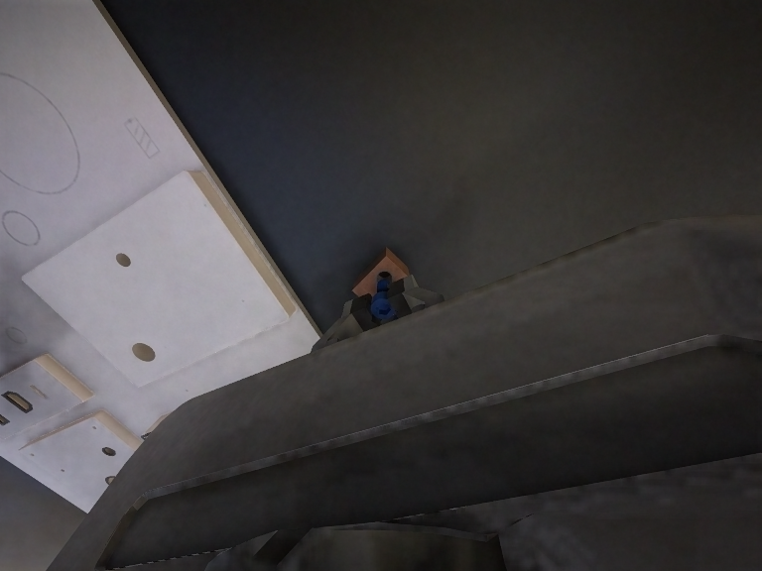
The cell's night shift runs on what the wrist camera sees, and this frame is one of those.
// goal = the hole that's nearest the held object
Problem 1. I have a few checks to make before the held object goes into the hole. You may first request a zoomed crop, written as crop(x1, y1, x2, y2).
crop(350, 250, 450, 350)
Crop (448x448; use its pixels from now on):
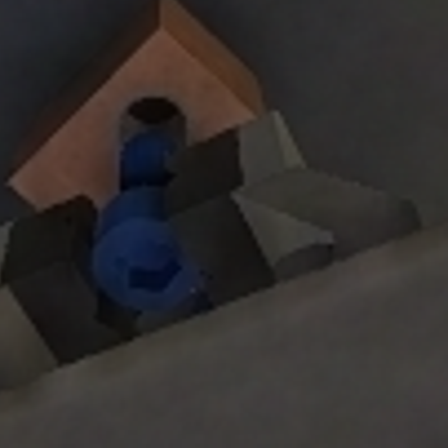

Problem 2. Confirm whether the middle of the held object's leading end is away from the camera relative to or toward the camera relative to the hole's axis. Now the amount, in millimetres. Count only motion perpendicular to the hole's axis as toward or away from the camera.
Away, 3.3 mm

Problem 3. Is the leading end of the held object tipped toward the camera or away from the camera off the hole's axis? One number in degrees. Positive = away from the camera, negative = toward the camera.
-6.2

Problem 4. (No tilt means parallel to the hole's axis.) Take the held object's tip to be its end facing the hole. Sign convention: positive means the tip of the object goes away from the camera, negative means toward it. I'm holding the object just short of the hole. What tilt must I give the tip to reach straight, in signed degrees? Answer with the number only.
6.2

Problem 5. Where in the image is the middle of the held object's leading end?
(150, 157)

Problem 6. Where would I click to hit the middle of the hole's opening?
(151, 130)

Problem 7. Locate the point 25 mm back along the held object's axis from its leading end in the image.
(144, 254)

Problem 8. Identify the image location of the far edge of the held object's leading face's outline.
(149, 183)

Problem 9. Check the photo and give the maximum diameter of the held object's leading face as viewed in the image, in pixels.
59 px

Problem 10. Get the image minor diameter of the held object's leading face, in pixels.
52 px

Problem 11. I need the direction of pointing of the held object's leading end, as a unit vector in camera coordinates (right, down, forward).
[0.04, -0.46, 0.89]

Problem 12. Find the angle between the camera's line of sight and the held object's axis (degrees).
27.3°

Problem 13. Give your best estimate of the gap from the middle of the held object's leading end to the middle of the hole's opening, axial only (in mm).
1.7 mm

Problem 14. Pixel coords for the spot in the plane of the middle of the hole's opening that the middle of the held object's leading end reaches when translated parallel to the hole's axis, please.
(150, 152)

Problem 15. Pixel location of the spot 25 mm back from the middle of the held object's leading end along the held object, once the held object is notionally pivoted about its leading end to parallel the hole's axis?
(146, 234)

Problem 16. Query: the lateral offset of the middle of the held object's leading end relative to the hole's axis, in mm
3.3 mm
